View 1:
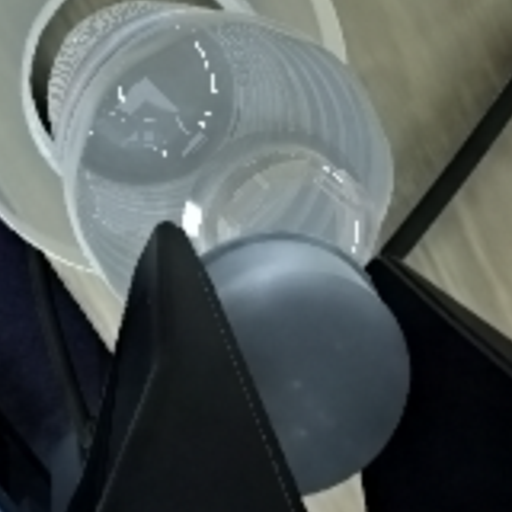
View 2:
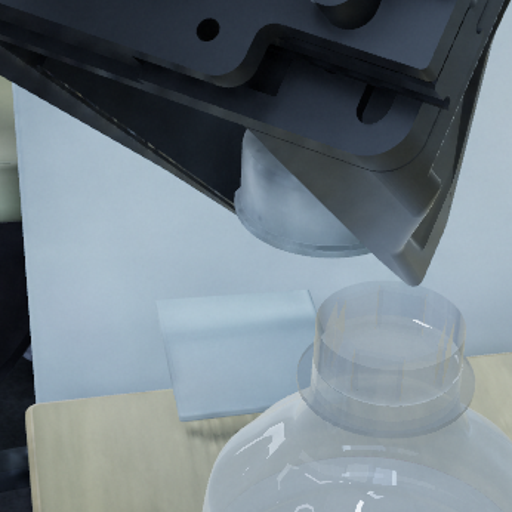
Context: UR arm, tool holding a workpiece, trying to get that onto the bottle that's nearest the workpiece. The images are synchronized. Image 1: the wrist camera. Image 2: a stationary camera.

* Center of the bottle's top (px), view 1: (300,245)
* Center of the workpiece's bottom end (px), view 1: (268,343)
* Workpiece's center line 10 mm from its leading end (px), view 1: (291,382)
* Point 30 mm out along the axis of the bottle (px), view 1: (376,320)
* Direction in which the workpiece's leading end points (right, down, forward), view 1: [-0.18, -0.19, 0.97]
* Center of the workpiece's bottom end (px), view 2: (327,205)
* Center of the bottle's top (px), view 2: (391,321)
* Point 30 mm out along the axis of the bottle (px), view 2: (405,167)
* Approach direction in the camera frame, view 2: [-0.10, 0.84, 0.54]
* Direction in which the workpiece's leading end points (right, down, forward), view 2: [-0.09, 0.82, 0.57]
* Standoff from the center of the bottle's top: 2.31 cm
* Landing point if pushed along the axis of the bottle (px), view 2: (320,323)
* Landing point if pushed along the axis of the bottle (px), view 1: (227,281)
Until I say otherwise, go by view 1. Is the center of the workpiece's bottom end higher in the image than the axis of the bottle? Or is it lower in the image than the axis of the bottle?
Lower
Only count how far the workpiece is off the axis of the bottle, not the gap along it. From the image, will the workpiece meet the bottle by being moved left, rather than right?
No
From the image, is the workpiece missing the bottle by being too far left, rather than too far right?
Yes
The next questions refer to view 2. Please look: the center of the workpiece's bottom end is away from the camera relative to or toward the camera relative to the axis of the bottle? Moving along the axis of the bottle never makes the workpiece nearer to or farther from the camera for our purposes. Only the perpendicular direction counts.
Toward
